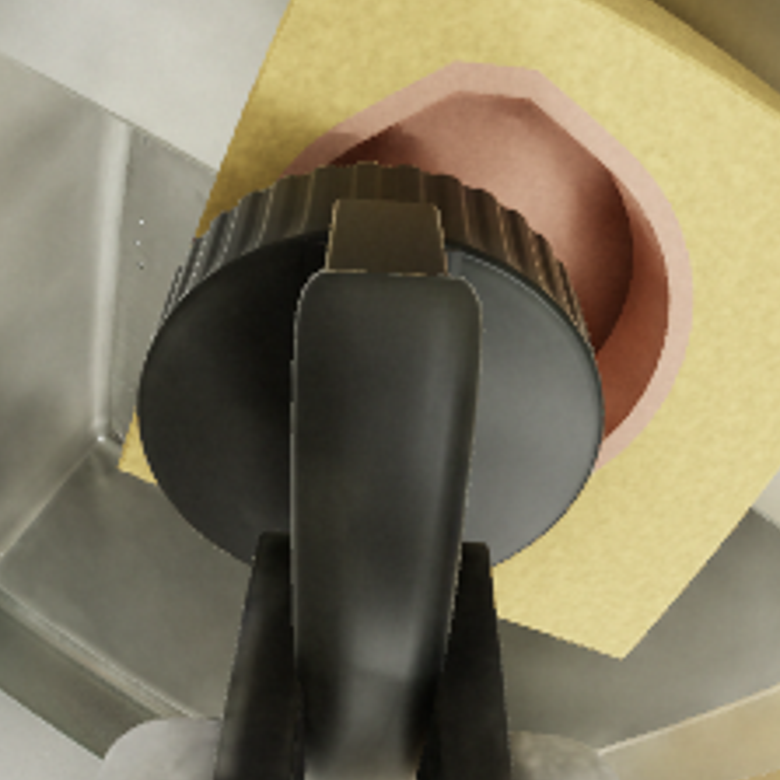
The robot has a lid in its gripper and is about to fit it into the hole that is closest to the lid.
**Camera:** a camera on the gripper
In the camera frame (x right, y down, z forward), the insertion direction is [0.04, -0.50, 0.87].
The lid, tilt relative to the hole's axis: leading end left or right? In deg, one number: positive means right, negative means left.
-3
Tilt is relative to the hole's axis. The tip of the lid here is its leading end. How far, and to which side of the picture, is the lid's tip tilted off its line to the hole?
3° to the left
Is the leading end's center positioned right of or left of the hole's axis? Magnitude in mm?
left, 15.6 mm
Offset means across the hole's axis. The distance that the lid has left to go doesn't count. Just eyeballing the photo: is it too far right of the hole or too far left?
It's too far left.
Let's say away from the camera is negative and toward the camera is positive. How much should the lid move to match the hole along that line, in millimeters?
+4.2 mm
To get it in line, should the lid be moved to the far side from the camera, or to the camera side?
To the camera side, 4.2 mm.
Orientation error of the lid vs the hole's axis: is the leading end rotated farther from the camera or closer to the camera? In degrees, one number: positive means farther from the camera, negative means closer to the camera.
-9
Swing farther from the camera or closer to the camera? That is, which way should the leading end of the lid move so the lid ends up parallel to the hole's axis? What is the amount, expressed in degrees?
farther, 9°
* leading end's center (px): (371, 359)
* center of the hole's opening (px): (467, 322)
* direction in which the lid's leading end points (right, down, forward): [-0.01, -0.63, 0.77]
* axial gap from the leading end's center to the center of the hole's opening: 6.9 mm
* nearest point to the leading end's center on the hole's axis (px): (469, 339)
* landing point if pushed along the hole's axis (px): (374, 341)
